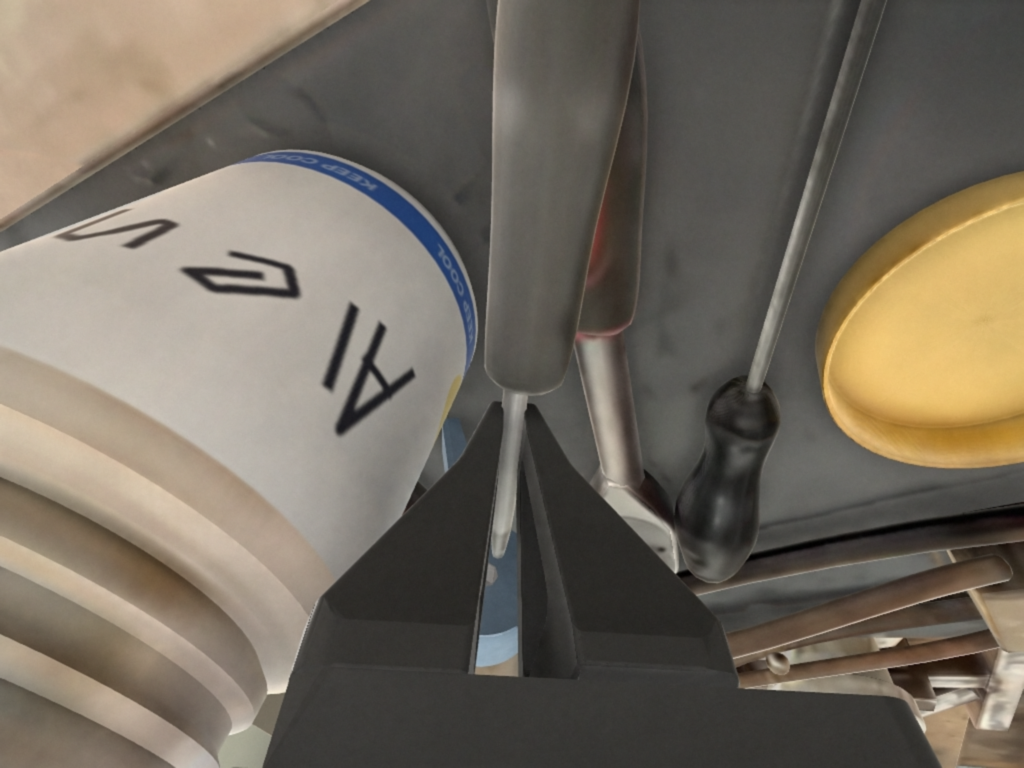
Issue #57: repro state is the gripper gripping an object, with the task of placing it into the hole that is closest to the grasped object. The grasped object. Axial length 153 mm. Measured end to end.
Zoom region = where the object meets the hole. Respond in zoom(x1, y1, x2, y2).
zoom(430, 500, 560, 630)
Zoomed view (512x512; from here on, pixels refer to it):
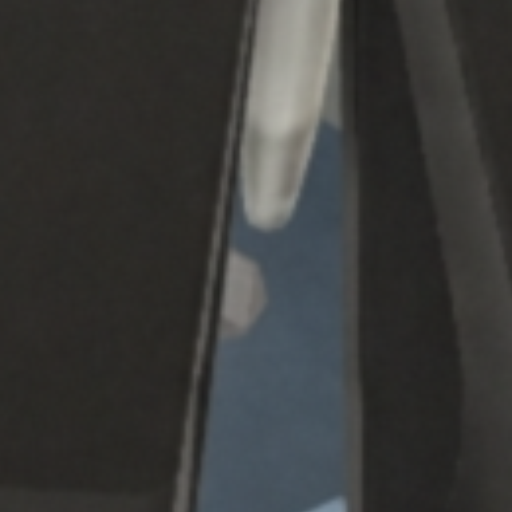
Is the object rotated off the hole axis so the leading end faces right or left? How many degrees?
1 degree left
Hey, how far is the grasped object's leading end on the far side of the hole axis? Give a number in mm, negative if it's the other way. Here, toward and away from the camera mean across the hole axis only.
+1.7
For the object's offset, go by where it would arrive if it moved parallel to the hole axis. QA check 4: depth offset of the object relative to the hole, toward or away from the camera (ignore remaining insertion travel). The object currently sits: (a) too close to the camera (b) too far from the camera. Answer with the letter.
b
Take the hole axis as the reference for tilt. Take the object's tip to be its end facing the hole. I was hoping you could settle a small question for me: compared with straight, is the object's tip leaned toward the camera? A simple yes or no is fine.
Yes
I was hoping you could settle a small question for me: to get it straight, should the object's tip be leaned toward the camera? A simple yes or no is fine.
No
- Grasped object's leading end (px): (267, 216)
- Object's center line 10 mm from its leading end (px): (277, 128)
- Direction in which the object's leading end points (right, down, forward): [-0.09, 0.86, 0.50]
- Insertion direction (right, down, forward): [-0.08, 0.78, 0.62]
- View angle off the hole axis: 30 degrees
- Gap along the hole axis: 9.1 mm
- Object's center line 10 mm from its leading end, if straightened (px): (275, 143)
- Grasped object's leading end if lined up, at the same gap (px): (219, 231)
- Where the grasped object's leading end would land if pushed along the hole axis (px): (260, 276)
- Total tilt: 8 degrees
